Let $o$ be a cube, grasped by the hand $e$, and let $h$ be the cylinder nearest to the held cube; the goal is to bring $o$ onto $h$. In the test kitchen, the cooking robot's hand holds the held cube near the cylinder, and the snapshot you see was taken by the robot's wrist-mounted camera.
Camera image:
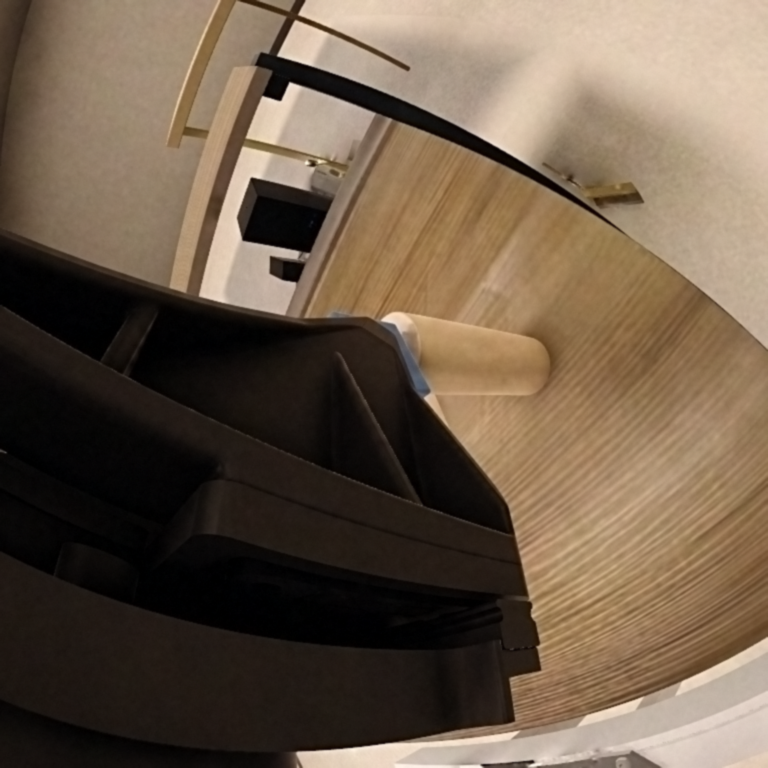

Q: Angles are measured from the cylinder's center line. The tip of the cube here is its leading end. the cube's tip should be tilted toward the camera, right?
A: yes
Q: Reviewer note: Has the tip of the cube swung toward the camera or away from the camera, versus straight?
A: The tip has swung 15° away from the camera.
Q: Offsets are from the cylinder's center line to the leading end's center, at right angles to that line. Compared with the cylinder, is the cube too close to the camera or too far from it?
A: Too close
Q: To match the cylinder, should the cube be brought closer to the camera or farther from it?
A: Farther
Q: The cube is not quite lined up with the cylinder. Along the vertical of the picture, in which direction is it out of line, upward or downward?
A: Downward
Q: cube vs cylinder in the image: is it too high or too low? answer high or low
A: low
